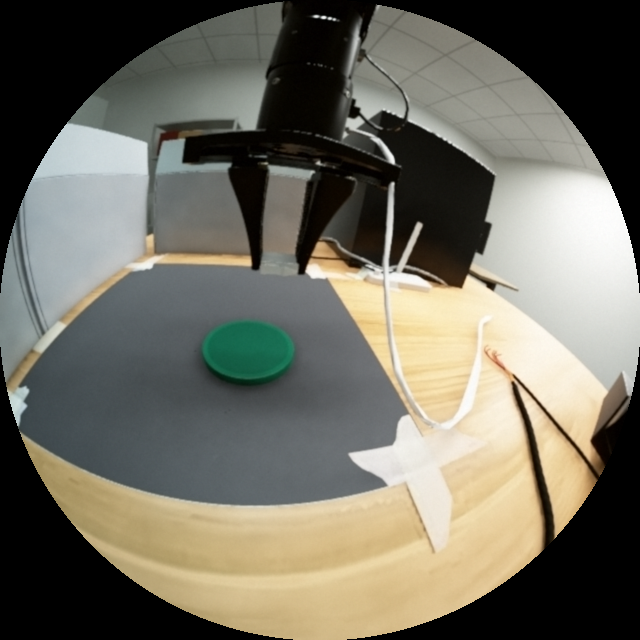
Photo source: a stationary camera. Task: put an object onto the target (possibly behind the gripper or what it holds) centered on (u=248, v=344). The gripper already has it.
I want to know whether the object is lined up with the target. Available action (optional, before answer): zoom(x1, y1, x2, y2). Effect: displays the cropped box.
zoom(140, 150, 410, 420)
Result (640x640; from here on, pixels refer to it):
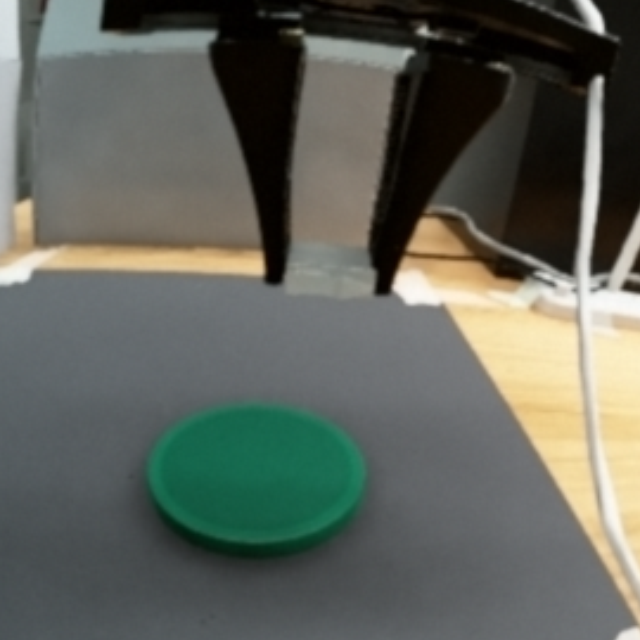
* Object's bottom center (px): (328, 281)
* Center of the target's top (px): (256, 461)
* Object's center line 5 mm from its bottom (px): (329, 267)
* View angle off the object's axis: 68°
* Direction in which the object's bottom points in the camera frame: [-0.19, 0.82, 0.54]
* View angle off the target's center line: 52°
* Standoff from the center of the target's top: 76.1 mm
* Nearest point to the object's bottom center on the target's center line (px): (261, 271)
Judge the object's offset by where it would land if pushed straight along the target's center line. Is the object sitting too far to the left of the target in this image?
No
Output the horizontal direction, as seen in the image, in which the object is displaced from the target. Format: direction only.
right
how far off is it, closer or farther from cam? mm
closer, 5.9 mm
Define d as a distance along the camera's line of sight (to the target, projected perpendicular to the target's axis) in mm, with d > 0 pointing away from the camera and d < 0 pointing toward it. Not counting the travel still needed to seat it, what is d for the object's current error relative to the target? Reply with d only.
-5.9
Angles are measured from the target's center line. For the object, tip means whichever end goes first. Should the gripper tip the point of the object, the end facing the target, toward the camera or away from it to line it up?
Toward the camera
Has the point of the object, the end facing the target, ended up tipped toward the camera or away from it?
Away from it
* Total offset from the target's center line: 22.4 mm
